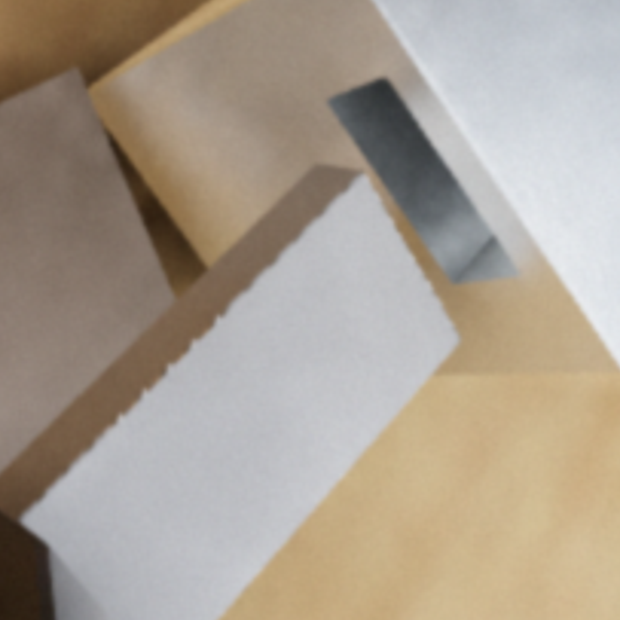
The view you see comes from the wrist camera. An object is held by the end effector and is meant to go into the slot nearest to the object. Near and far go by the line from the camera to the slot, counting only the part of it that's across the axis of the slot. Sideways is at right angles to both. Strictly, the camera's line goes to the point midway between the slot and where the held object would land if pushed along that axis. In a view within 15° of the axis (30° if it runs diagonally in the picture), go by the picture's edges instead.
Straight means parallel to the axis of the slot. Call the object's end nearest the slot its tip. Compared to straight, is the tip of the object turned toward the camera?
Yes

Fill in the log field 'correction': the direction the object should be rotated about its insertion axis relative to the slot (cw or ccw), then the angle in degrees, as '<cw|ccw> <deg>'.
ccw 12

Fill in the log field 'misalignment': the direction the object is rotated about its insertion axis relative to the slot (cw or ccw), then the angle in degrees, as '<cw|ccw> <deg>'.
cw 12

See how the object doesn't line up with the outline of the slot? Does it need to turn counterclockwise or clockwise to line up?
counterclockwise

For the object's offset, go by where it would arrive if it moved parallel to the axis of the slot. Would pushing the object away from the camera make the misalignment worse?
Yes
